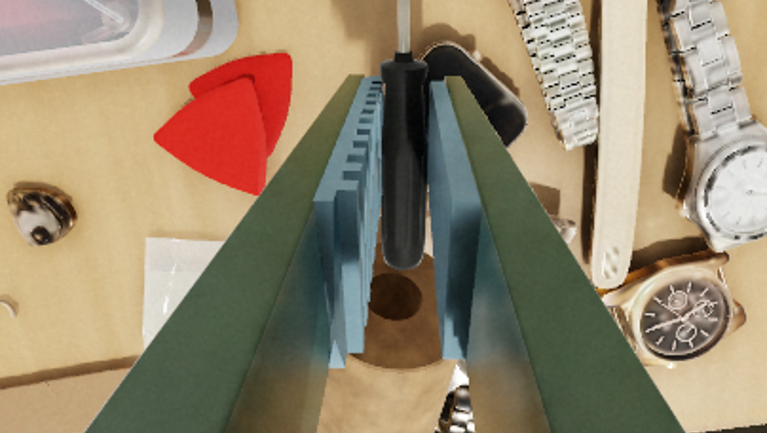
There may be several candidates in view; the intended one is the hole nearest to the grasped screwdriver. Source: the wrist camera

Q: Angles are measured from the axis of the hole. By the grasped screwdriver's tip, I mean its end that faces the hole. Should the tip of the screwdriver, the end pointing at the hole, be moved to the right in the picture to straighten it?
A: No
